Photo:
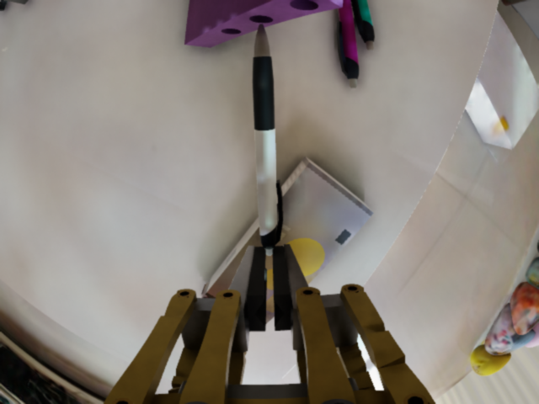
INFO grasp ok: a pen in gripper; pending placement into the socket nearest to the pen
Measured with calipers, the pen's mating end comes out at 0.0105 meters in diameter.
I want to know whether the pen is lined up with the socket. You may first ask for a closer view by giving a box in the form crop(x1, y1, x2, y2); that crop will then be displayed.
crop(220, 0, 330, 110)
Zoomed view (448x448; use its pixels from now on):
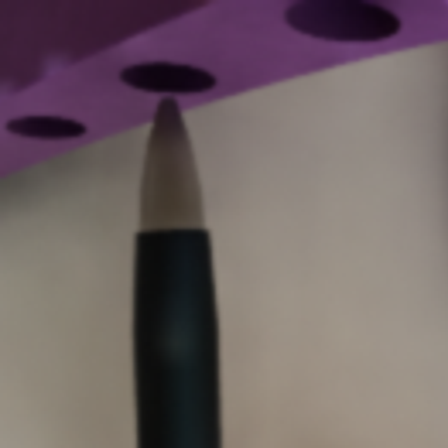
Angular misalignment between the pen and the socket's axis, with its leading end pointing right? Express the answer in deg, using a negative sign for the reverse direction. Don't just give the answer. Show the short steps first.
Leading end at (167, 97)
30 mm back along its center line: (175, 329)
If it were straight, that would be at (148, 327)
The difference has a component of 27.5 px right
At about 8.24 px/mm, that's 27.5 / 8.24 = 3.3 mm
Its rear end leans asin(3.3 / 30) = 6° that way, so its leading end points left
So: -6
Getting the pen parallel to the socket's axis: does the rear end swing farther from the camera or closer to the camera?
closer
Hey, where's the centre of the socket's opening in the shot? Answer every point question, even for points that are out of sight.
(167, 78)
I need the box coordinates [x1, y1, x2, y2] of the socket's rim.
[119, 62, 216, 93]
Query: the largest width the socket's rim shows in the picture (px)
97 px
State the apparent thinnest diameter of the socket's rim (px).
30 px
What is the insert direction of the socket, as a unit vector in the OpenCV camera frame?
[0.08, -0.94, -0.35]
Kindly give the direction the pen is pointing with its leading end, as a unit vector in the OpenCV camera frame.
[-0.03, -0.88, -0.48]
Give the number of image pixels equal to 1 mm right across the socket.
8.1
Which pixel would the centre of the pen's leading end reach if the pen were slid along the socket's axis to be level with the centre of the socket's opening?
(170, 70)
